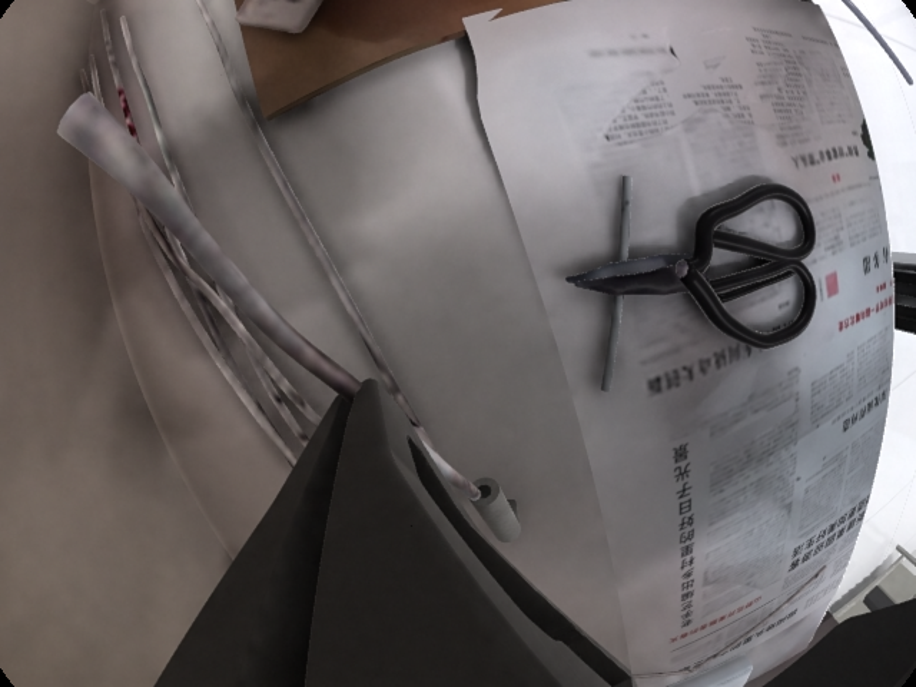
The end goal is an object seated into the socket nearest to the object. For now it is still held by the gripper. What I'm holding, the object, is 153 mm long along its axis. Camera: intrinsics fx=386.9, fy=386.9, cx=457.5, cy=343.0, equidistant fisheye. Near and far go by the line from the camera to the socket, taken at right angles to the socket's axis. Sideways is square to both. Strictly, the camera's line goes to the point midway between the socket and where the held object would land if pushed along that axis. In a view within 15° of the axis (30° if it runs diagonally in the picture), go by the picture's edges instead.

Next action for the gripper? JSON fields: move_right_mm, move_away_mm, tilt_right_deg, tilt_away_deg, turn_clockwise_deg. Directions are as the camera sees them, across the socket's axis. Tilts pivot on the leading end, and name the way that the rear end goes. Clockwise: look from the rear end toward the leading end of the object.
{"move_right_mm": 3.5, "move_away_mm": 1.6, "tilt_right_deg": 8, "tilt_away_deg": 10, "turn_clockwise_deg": 0}

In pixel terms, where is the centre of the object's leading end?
(474, 494)

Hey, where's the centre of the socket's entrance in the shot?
(483, 491)

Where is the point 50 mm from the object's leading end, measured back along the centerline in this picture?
(416, 450)

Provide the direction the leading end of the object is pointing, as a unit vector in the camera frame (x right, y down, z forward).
[0.35, 0.56, 0.75]

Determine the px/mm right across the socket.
2.6

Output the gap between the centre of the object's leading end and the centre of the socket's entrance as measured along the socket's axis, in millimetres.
4.0 mm

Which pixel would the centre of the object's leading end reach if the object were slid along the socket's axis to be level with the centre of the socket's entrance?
(477, 499)
